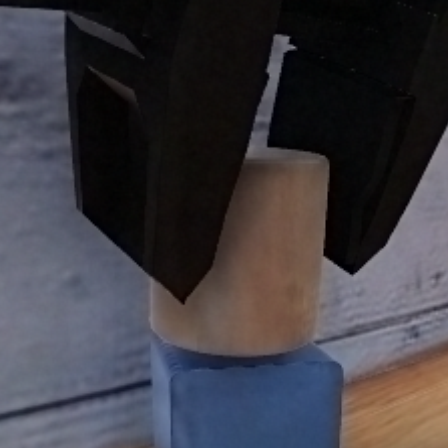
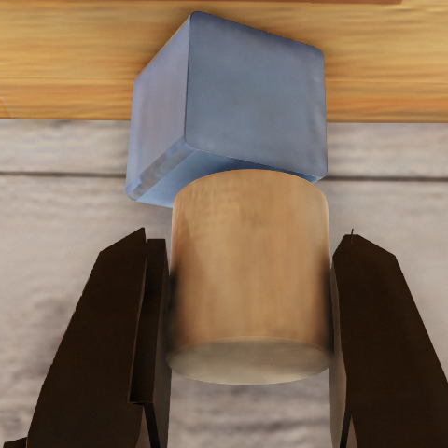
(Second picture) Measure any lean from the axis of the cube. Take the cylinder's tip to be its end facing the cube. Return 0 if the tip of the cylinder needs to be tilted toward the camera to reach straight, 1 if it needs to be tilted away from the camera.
0

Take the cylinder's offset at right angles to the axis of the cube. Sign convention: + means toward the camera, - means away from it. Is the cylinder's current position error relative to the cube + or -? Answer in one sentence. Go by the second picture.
The error is +.

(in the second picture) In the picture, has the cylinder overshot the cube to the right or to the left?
It has overshot to the right.

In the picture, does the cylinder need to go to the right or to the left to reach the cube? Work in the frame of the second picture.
It needs to go to the left.

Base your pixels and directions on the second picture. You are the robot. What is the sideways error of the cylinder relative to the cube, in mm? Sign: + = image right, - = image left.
+5.2 mm
